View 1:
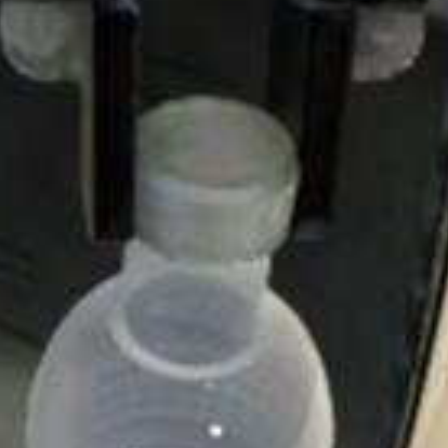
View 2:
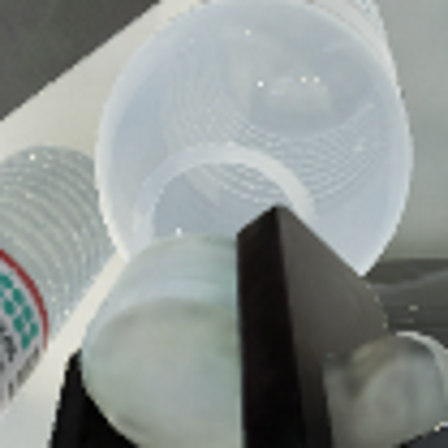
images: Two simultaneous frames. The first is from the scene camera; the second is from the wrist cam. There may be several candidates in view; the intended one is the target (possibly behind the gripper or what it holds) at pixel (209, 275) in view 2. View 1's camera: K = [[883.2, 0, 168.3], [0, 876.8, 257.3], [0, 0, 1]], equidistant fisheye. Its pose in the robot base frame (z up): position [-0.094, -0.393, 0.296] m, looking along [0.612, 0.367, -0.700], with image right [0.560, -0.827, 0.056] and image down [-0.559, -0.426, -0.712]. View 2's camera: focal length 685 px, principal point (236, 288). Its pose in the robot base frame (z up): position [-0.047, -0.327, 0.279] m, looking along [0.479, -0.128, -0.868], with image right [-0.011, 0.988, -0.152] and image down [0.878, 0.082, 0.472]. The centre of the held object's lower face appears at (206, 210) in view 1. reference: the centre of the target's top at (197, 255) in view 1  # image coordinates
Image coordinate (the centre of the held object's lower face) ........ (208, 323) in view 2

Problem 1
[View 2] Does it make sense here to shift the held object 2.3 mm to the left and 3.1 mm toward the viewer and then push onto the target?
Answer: Yes. It's already straight, so go ahead.
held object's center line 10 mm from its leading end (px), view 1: (212, 161)
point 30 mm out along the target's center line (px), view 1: (213, 105)
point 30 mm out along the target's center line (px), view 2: (154, 408)
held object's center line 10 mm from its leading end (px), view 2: (193, 366)
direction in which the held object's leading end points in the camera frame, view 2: [0.15, -0.48, 0.86]
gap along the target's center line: 6.7 mm
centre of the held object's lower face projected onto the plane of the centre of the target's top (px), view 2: (217, 299)
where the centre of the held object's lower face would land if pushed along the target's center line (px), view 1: (203, 240)
